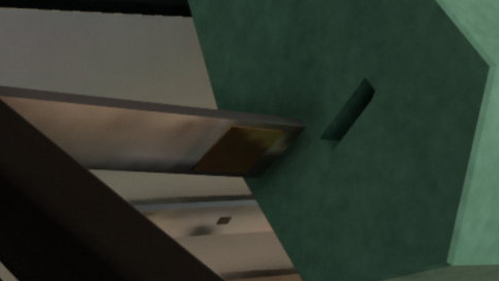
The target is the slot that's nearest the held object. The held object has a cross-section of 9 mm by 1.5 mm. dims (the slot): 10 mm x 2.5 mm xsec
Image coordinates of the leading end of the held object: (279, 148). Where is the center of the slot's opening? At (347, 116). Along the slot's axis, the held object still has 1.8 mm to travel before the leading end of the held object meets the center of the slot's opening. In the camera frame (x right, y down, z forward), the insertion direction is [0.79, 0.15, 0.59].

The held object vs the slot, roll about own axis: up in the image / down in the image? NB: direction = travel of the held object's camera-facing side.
Down
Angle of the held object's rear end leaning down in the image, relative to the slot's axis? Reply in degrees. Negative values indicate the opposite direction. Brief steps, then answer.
Leading end at (279, 148)
20 mm back along its center line: (165, 139)
If it were straight, that would be at (143, 141)
The difference has a component of 3.4 px up in the image
At about 9.46 px/mm, that's 3.4 / 9.46 = 0.4 mm
Its rear end leans asin(0.4 / 20) = 1° that way, so its leading end points down in the image
Answer: -1
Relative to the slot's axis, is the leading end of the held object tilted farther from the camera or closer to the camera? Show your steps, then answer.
Leading end at (279, 148)
20 mm back along its center line: (165, 139)
If it were straight, that would be at (143, 141)
The difference has a component of 19.7 px closer to the camera
At about 5.65 px/mm, that's 19.7 / 5.65 = 3.5 mm
Its rear end leans asin(3.5 / 20) = 10° that way, so its leading end points farther from the camera
Answer: Farther
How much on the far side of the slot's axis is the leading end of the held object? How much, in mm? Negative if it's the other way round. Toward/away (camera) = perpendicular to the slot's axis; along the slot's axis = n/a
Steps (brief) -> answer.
Leading end at (279, 148), slot at (347, 116)
Gap along the axis ≈ 1.8 mm
Pushed straight in, it lands at (290, 149)
Its miss has a component of 55.0 px farther from the camera
Scale that way ≈ 6.1 px/mm
Offset = 55.0 / 6.1 = 9.0 mm
Answer: +9.0
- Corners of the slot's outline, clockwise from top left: (365, 77), (376, 93), (329, 155), (318, 139)
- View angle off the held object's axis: 37°
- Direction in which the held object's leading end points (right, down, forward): [0.68, 0.18, 0.72]
